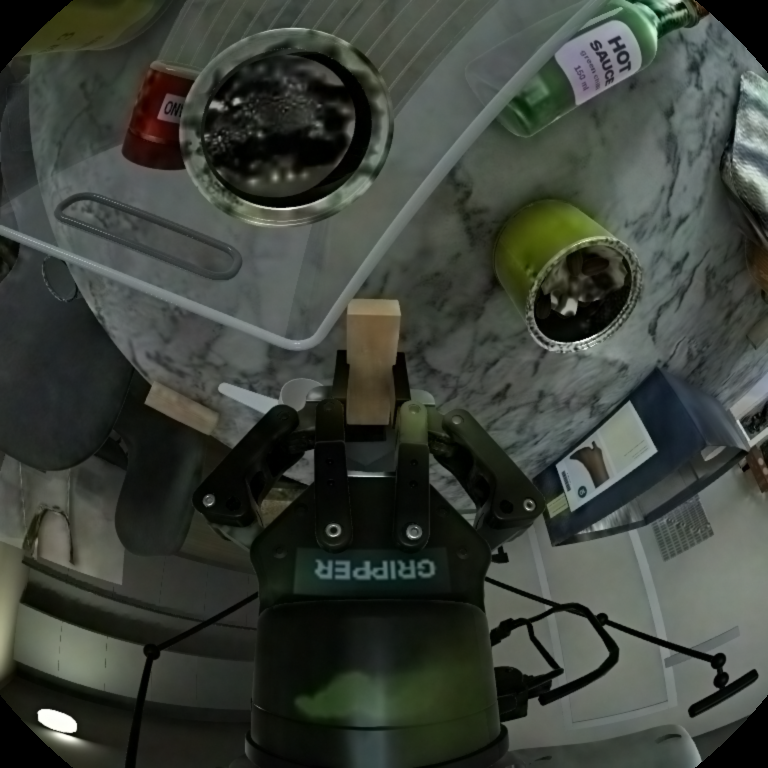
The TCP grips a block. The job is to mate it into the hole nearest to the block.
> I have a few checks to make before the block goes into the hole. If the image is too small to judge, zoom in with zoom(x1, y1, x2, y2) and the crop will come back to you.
zoom(260, 270, 500, 510)
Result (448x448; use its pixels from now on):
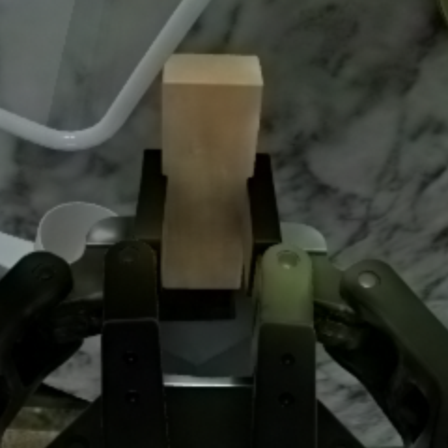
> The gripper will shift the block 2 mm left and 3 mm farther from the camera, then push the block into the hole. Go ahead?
Not yet. That move goes the wrong way. Swing the block's rear end 5° closer to the camera, pivoting on its leading end. Shift the block 2 mm left and 3 mm closer to the camera. Then slide it straight in.
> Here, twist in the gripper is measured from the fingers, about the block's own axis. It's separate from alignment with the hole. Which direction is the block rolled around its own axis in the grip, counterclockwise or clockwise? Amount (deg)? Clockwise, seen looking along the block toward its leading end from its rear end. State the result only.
counterclockwise, 1°
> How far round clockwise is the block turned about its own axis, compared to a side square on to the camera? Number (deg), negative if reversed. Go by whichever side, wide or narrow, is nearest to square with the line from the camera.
-3
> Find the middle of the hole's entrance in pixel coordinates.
(193, 298)
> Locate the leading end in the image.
(201, 272)
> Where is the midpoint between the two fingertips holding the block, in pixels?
(205, 177)
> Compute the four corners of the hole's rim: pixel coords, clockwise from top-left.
(153, 278), (232, 276), (236, 319), (153, 321)
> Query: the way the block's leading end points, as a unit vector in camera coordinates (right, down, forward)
[-0.07, 0.73, 0.68]
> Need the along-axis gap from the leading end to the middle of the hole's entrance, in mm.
11 mm
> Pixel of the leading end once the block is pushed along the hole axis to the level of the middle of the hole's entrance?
(200, 292)
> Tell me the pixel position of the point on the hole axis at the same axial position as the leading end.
(194, 279)
